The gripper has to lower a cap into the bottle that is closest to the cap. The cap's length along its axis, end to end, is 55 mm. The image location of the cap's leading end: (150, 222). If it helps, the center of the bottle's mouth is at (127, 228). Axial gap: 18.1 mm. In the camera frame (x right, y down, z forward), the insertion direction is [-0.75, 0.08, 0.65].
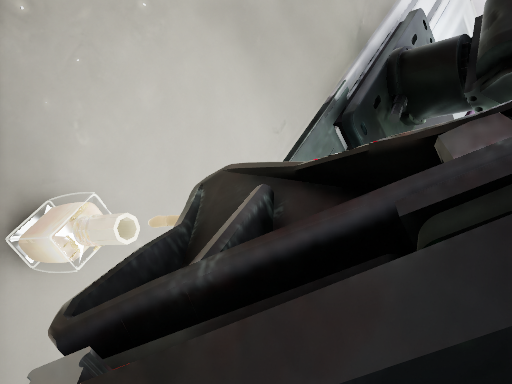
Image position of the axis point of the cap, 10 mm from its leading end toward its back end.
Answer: (169, 220)
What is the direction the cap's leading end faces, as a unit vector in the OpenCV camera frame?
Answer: [-0.73, 0.08, 0.68]
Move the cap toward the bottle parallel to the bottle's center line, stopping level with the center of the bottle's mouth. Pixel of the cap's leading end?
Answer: (118, 224)
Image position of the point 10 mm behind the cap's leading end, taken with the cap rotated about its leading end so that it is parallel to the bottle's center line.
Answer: (170, 220)
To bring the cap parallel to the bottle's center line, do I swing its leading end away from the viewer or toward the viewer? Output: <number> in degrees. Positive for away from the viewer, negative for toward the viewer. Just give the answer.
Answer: -2
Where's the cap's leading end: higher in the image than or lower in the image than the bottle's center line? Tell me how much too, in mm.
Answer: 2 mm higher
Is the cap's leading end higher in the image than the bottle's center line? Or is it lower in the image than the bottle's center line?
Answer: Higher
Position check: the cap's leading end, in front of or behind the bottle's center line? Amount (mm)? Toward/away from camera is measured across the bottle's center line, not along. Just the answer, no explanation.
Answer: 3 mm in front
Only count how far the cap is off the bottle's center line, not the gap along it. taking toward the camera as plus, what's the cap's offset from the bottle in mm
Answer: +3 mm
